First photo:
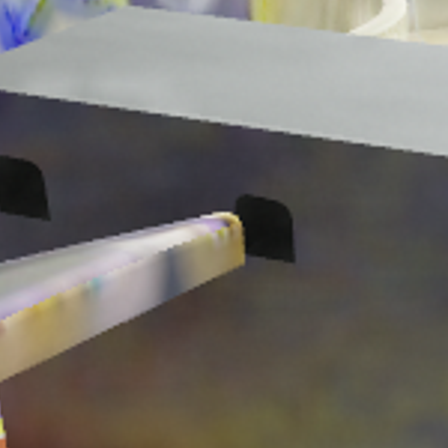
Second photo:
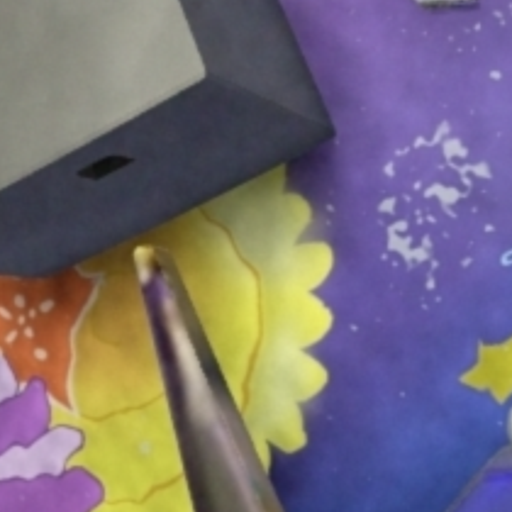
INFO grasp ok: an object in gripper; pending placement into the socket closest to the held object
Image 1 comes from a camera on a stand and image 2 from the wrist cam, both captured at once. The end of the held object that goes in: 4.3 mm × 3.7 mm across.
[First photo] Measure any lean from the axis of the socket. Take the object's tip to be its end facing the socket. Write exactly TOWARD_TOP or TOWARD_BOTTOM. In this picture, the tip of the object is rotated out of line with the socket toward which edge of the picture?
TOWARD_BOTTOM
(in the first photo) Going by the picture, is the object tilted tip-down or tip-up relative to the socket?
tip-down
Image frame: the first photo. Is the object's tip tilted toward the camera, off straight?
No.
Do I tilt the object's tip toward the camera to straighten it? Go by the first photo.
Yes.
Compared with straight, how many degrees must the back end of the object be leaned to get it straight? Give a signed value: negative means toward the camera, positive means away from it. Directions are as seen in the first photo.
+10°
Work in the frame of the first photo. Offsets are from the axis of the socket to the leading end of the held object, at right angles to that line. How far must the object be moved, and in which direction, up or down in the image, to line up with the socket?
0.7 mm down
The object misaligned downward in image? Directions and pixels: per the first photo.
No
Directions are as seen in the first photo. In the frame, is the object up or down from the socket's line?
It's up from the line in the frame.
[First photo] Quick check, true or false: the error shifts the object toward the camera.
True
